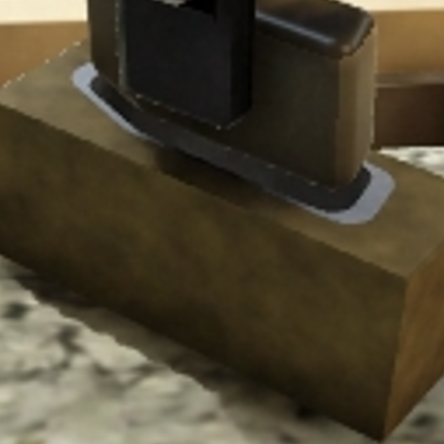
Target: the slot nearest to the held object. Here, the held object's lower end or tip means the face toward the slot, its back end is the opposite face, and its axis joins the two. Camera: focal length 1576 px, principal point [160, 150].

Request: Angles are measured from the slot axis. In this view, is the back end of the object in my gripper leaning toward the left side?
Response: Yes
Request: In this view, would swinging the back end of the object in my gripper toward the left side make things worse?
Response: Yes
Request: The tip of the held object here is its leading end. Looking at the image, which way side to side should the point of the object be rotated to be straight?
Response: Left
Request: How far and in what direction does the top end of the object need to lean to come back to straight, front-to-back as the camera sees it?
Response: 6° away from the camera
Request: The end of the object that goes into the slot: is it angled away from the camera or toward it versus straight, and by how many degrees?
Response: Away from the camera, 6°
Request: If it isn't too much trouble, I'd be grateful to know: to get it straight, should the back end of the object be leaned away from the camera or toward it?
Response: Away
